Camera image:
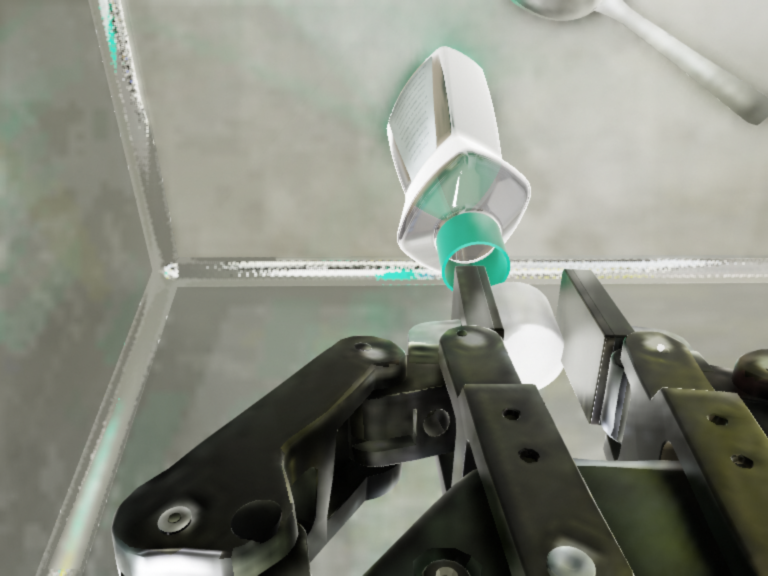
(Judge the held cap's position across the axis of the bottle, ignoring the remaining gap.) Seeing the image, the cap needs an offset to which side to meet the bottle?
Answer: The left
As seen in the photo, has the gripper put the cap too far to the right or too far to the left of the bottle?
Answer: It has put it too far to the right.
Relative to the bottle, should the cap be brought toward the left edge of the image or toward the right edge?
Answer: It should be brought toward the left edge.
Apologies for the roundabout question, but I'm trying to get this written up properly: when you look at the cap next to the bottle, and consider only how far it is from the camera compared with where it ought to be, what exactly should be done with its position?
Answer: Move it closer to the camera
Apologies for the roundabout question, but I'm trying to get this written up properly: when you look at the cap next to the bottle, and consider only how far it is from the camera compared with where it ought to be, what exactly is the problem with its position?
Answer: It's too far from the camera
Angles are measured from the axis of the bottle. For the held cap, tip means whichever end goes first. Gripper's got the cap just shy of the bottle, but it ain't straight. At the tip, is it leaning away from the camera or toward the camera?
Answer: Away
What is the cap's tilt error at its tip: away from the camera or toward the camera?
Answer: The tip is off by 5° away from the camera.
